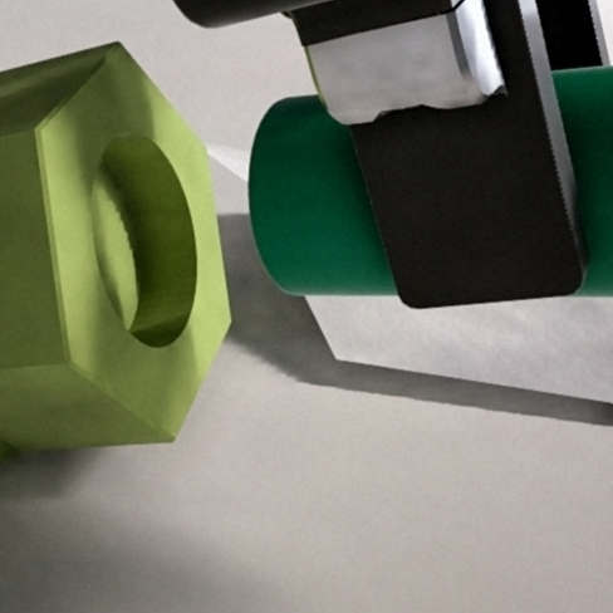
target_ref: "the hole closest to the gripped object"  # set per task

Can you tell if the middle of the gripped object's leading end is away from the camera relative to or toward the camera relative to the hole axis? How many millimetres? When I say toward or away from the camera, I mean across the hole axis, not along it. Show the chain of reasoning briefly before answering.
Leading end at (287, 196), hole at (148, 239)
Gap along the axis ≈ 22.1 mm
Pushed straight in, it lands at (154, 219)
Its miss has a component of 9.1 px away from the camera
Scale that way ≈ 2.98 px/mm
Offset = 9.1 / 2.98 = 3.1 mm
So: Away, 3.1 mm
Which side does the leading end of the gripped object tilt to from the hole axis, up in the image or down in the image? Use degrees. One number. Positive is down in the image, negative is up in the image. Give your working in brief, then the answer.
Leading end at (287, 196)
30 mm back along its center line: (498, 186)
If it were straight, that would be at (499, 161)
The difference has a component of 24.5 px down in the image
At about 7.57 px/mm, that's 24.5 / 7.57 = 3.2 mm
Its back end leans asin(3.2 / 30) = 6° that way, so its leading end points up in the image
So: -6
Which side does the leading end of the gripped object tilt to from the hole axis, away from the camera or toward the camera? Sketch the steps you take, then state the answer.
If it were straight, the gripped object would be seen about 70° from end-on
It's seen about 66° from end-on
Its back end leans 70 - 66 = 4° toward the camera, so its leading end points away from the camera
So: Away
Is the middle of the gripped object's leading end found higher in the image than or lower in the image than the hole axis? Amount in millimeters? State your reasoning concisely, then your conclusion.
Leading end at (287, 196), hole at (148, 239)
Gap along the axis ≈ 22.1 mm
Pushed straight in, it lands at (154, 219)
Its miss has a component of 18.7 px up in the image
Scale that way ≈ 6.49 px/mm
Offset = 18.7 / 6.49 = 2.9 mm
So: Higher, 2.9 mm
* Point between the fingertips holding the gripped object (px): (519, 231)
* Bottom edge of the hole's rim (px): (166, 346)
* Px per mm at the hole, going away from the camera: 3.0
